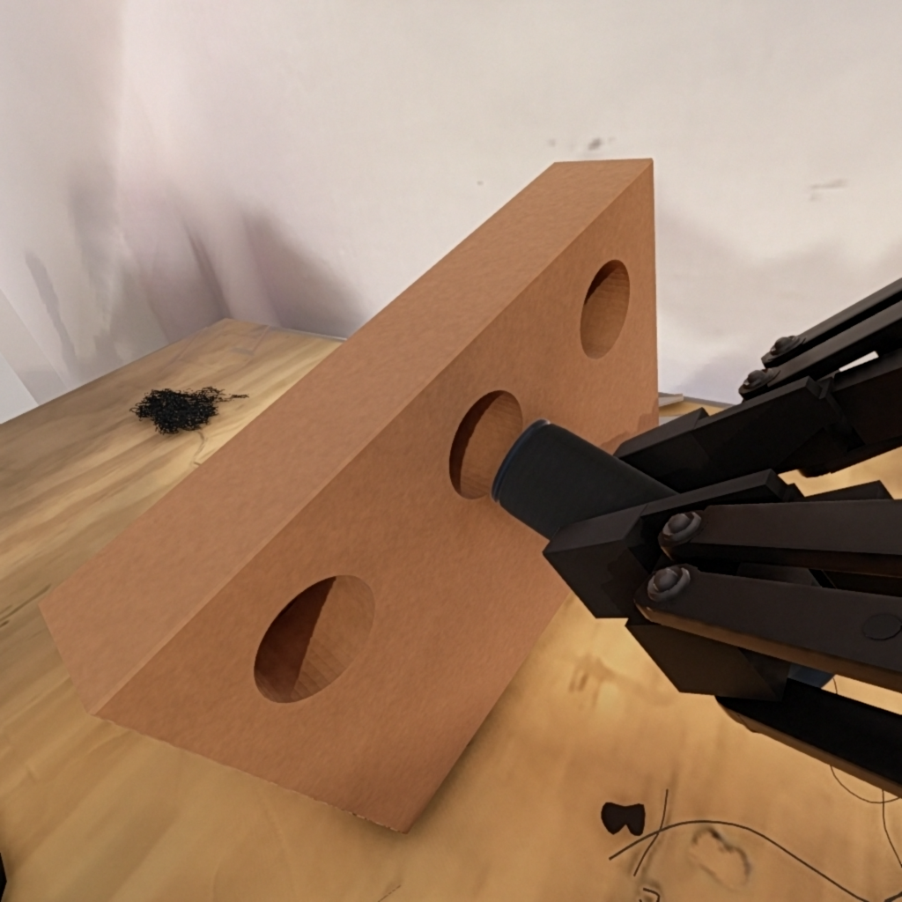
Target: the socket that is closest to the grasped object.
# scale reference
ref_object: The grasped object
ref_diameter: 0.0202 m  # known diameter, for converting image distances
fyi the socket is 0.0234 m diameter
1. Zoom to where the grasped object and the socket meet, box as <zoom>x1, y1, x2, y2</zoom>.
<zoom>410, 320, 680, 590</zoom>
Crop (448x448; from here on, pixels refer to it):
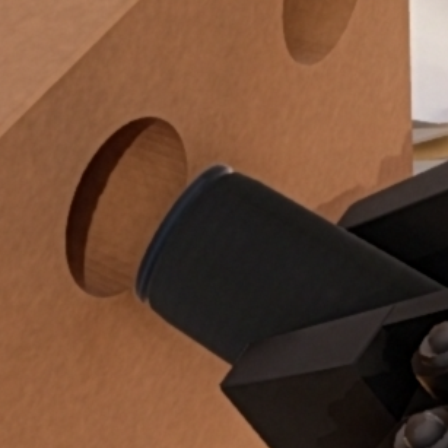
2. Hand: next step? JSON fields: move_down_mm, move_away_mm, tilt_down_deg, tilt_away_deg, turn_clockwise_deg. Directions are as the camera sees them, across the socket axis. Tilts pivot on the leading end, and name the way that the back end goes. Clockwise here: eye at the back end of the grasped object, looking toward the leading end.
{"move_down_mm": -0.3, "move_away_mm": -3.2, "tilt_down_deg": -10, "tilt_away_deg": -16, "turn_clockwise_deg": 0}
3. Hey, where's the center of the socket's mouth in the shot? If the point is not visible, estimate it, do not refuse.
(130, 209)
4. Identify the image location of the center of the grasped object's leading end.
(179, 231)
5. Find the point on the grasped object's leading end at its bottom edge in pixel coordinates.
(138, 299)
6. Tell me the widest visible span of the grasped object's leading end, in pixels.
161
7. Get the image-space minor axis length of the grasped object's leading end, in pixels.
39
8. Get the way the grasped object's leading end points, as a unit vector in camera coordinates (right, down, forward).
[-0.79, -0.51, 0.35]
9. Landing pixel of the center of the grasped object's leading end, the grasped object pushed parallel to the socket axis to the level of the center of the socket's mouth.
(142, 216)
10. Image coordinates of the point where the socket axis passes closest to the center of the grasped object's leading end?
(168, 224)
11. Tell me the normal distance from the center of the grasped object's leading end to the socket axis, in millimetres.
3.2
